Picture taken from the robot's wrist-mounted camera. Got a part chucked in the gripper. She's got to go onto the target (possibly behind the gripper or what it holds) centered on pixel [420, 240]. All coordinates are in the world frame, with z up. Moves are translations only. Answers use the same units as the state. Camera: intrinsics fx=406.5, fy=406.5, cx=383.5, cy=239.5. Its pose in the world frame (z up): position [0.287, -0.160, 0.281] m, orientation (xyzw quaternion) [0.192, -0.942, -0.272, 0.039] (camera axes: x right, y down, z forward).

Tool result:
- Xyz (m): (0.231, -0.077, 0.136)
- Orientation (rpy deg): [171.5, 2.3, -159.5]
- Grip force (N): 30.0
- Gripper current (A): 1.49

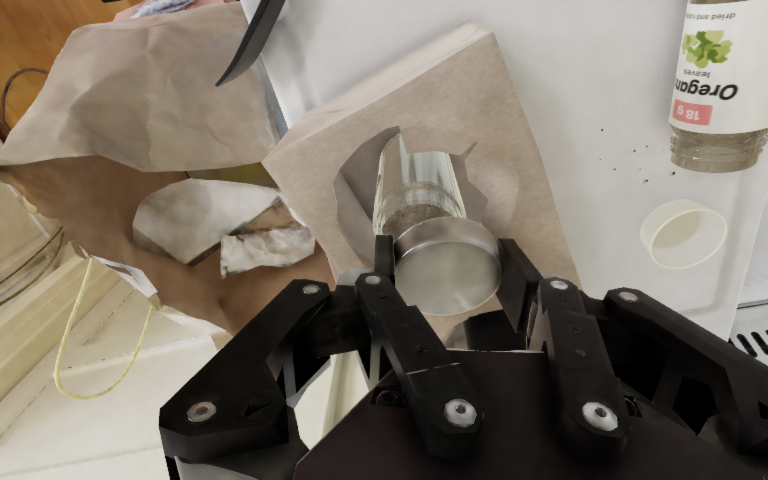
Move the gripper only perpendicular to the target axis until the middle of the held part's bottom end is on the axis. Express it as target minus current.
(0.010, 0.001, 0.000)
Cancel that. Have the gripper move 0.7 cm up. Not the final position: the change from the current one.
(0.000, 0.000, 0.007)
